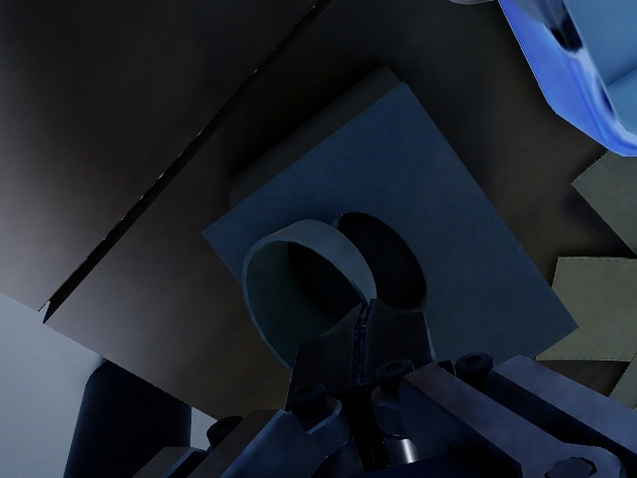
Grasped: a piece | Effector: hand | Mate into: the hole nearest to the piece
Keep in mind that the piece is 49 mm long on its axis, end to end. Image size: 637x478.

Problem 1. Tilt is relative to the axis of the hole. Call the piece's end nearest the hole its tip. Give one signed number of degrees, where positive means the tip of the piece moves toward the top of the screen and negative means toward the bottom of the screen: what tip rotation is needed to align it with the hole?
-3
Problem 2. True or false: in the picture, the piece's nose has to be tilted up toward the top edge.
False
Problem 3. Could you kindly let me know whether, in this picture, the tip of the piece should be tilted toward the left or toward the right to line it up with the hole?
The tip should be tilted toward the right.
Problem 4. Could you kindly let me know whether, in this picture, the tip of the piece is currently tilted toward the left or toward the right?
The tip is tilted toward the left.
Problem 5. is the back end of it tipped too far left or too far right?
right
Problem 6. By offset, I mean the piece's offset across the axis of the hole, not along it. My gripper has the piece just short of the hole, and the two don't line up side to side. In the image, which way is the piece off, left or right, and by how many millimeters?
Left, 13.1 mm
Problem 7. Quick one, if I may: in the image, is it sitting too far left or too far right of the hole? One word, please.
left
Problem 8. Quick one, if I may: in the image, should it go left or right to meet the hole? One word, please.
right
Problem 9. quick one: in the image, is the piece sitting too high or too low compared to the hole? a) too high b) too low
a
